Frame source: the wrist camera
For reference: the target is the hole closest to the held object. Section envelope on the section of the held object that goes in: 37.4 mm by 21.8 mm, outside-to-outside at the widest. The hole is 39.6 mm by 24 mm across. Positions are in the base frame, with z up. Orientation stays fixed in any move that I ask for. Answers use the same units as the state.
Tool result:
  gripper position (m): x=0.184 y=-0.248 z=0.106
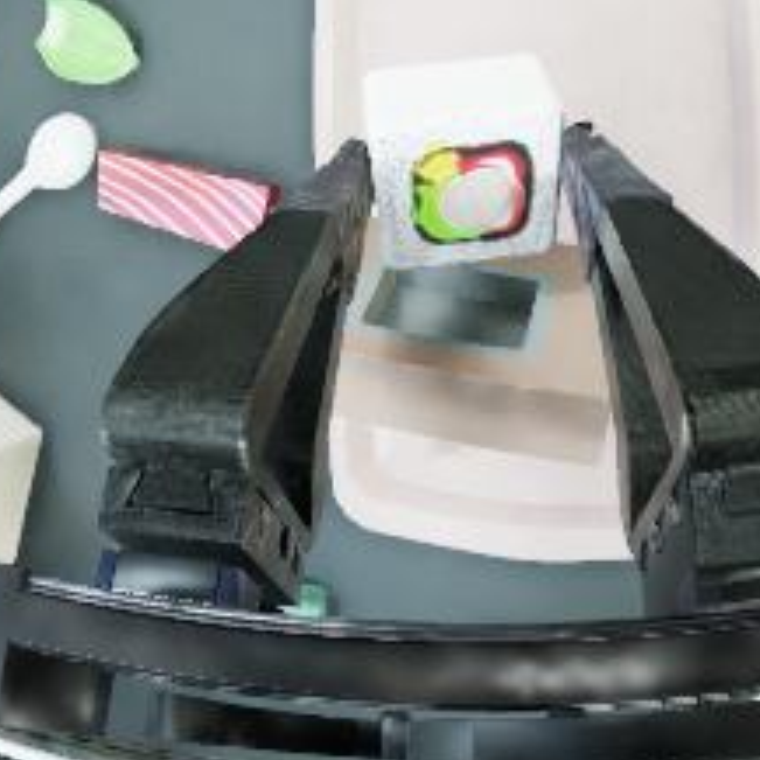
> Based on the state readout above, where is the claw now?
x=0.184 y=-0.248 z=0.106
